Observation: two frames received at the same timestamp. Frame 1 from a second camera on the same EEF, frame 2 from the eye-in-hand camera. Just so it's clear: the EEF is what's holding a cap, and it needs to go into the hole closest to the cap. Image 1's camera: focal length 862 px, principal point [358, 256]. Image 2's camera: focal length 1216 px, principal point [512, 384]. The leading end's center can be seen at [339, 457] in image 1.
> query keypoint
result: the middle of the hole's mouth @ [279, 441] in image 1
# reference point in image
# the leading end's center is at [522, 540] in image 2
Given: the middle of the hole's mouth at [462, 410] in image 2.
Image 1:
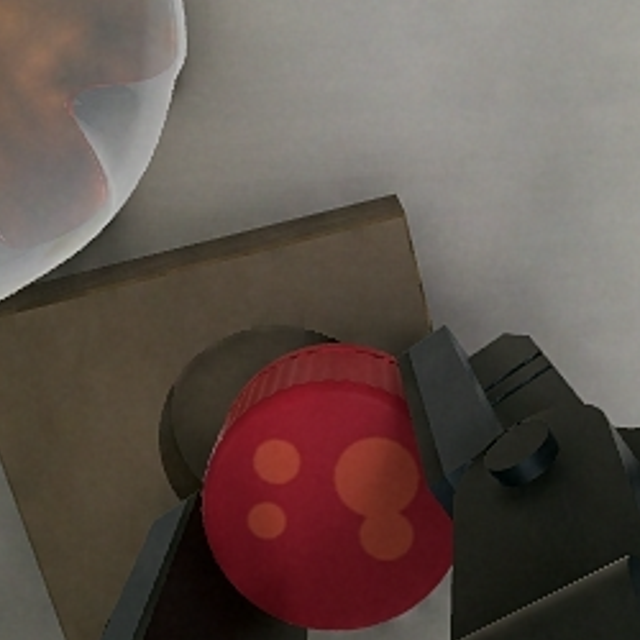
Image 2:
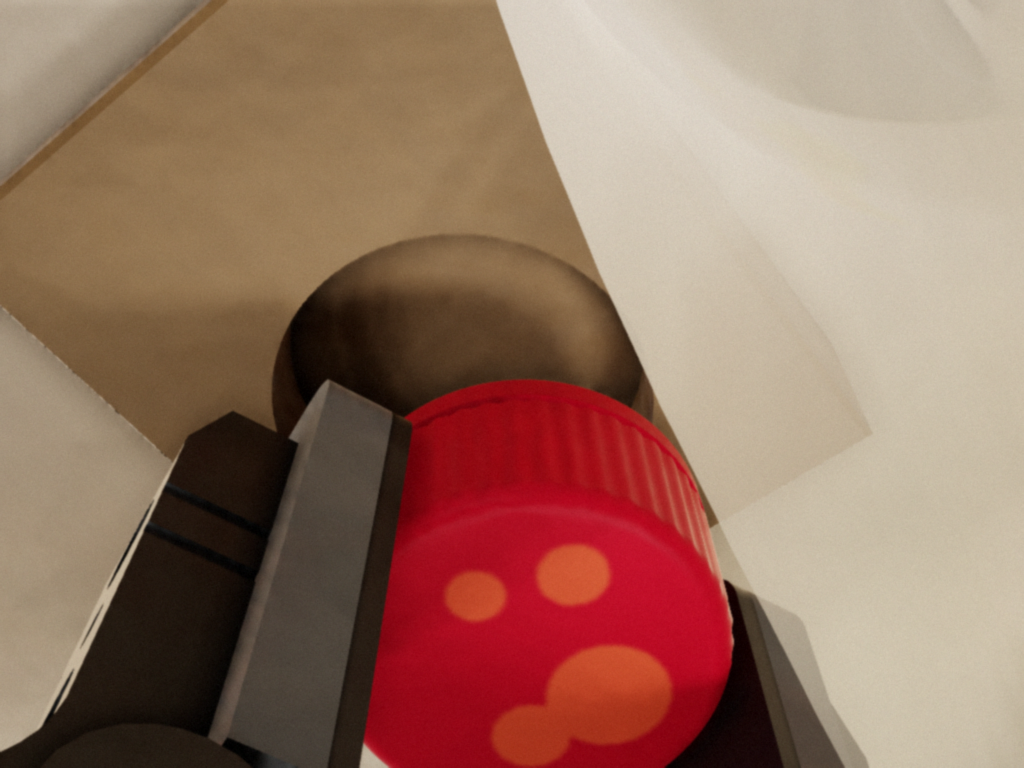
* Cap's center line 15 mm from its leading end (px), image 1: [332, 511]
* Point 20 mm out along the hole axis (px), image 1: [268, 515]
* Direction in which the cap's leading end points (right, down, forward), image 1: [0.03, -0.16, 0.99]
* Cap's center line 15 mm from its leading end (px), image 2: [527, 660]
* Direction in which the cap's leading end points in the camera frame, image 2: [-0.02, -0.44, 0.90]
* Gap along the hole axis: 9.6 mm
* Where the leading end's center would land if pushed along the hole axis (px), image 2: [522, 473]
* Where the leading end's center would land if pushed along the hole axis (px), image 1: [338, 426]
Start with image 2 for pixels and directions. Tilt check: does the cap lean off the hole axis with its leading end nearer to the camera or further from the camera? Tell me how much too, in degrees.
Further, 4°
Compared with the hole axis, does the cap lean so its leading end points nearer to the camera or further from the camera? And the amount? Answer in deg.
Further, 4°
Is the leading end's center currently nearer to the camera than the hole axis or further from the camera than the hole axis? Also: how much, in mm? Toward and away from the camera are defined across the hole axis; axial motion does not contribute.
Further, 6.3 mm
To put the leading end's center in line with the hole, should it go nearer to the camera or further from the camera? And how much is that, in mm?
Nearer, 6.3 mm
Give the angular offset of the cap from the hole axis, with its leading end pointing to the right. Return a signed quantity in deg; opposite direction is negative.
-1
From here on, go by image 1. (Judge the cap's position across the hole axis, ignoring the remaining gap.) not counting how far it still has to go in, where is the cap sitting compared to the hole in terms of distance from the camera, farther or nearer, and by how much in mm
nearer, 2.7 mm
